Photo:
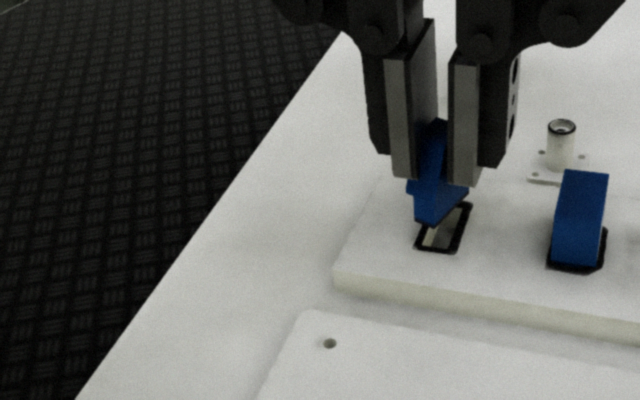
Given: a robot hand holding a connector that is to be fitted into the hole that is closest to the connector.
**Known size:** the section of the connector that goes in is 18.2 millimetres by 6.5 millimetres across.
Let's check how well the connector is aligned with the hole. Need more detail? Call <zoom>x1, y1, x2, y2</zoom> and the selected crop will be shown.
<zoom>360, 100, 560, 300</zoom>
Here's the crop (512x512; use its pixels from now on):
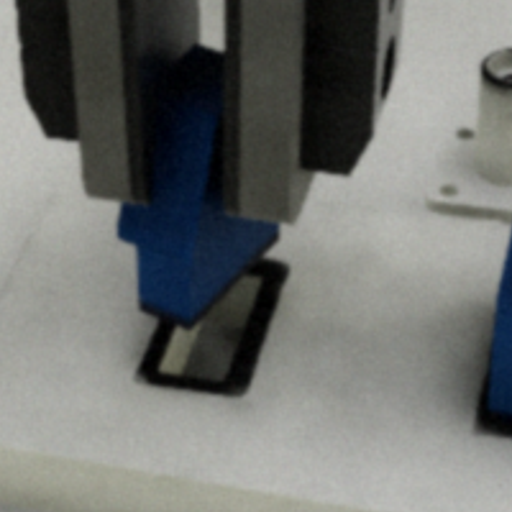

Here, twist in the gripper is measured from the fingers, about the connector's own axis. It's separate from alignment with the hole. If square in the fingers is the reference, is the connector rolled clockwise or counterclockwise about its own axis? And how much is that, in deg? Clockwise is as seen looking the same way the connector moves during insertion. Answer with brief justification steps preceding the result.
Across its leading end, its midline runs from (185, 263) to (236, 283)
Square in the fingers, that would run from (181, 269) to (239, 278)
So it's rolled about 18° clockwise
=> clockwise, 18 deg

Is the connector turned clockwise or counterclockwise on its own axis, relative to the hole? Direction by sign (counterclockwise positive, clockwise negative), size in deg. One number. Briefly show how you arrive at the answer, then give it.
Across its leading end, its midline runs from (185, 263) to (236, 283)
Matched to the hole, that would run from (181, 269) to (239, 278)
So it's rolled about 18° clockwise
=> -18

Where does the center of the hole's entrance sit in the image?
(211, 320)

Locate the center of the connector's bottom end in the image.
(210, 273)

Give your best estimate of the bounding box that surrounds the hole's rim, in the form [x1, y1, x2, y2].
[155, 263, 265, 382]

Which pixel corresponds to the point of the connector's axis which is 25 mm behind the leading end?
(206, 84)

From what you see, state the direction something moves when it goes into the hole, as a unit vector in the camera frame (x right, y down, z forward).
[0.10, 0.79, 0.60]

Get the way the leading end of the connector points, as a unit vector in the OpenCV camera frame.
[0.11, 0.77, 0.63]

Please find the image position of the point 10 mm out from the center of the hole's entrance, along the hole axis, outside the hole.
(210, 248)

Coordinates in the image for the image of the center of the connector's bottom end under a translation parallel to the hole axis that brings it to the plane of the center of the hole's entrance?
(211, 317)

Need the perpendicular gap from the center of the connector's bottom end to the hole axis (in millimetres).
0.5 mm
